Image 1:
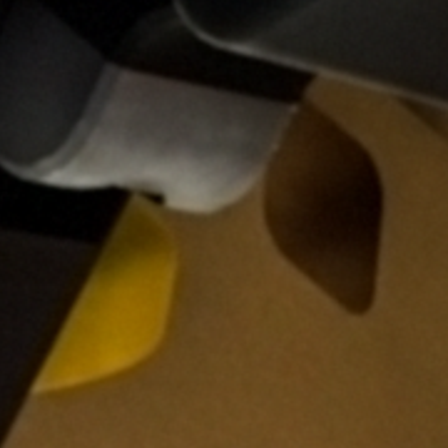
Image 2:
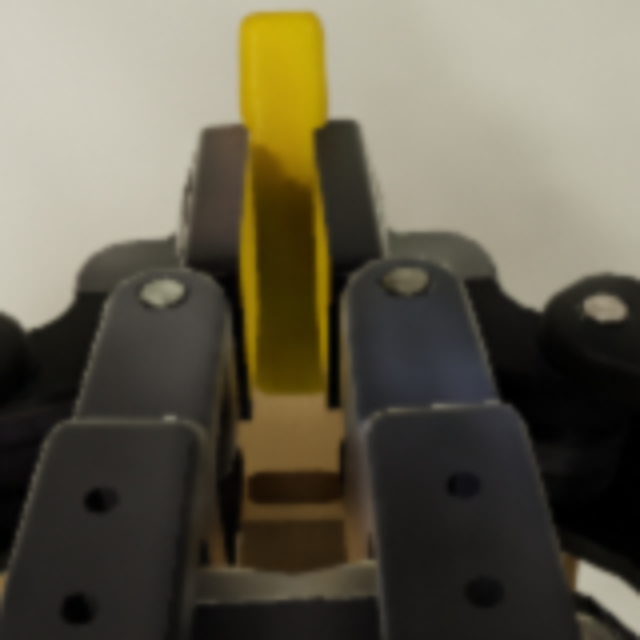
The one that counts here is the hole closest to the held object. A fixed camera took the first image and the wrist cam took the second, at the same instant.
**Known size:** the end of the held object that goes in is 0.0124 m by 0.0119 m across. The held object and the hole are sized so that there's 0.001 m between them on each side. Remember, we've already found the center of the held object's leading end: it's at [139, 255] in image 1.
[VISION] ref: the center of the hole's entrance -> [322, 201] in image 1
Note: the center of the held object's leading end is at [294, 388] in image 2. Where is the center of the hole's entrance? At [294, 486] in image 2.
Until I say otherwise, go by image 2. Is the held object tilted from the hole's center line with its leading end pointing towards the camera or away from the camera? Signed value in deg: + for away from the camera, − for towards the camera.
1.2
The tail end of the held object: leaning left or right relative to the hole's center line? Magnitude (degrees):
left, 1.0°
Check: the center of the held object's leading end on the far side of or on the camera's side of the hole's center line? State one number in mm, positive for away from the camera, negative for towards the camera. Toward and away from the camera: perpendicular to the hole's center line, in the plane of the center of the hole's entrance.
0
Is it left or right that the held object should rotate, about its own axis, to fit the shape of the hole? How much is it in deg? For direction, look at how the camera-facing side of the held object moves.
right, 6.1°
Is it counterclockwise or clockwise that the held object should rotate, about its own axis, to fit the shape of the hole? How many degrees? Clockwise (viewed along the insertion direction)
counterclockwise, 6.1°
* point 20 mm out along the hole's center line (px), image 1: [82, 269]
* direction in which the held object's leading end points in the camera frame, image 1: [0.77, -0.25, 0.59]
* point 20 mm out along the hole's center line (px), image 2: [293, 356]
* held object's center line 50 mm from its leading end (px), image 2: [281, 37]
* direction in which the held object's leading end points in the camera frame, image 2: [0.04, 0.98, 0.18]
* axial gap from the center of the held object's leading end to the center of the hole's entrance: 15 mm
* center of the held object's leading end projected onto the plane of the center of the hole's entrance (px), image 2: [295, 486]
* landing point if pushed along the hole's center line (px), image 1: [321, 204]
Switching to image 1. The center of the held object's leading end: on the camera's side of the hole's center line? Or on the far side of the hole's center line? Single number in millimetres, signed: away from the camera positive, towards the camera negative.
0
